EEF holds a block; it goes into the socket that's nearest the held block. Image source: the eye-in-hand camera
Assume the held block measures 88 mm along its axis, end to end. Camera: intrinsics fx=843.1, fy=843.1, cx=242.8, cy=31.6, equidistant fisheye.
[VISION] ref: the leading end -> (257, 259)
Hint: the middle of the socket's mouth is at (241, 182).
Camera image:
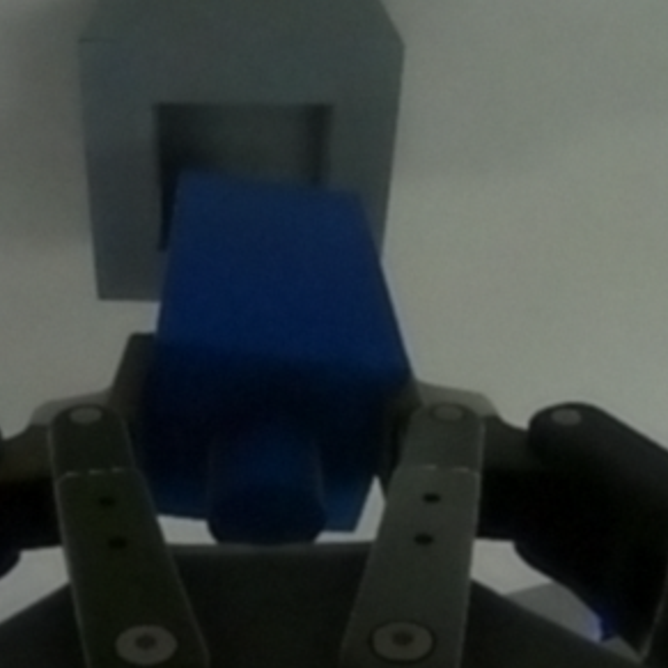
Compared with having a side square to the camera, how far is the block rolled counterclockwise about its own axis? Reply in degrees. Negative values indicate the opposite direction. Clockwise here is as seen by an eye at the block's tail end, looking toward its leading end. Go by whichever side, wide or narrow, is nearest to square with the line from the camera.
-11
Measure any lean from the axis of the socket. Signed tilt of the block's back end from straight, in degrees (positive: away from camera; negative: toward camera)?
-6°
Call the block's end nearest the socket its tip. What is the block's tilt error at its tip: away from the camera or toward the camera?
The tip is off by 6° away from the camera.
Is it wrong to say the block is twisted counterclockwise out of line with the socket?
Yes
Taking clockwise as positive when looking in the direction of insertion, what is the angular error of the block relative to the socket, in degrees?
8°
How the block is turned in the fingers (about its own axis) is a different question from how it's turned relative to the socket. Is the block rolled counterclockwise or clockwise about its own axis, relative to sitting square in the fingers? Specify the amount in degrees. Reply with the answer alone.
9 degrees clockwise
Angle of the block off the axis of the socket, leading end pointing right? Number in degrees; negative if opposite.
1
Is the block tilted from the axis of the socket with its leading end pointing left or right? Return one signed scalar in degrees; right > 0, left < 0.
1
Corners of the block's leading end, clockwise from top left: (181, 168), (362, 193), (326, 339), (160, 318)
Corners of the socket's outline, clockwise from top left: (151, 102), (334, 103), (323, 252), (156, 252)
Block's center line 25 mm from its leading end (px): (259, 315)
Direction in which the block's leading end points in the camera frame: [0.00, -0.26, 0.97]
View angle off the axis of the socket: 31 degrees
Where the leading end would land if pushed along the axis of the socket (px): (253, 181)
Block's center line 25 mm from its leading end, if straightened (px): (261, 323)
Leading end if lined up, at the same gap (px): (244, 260)
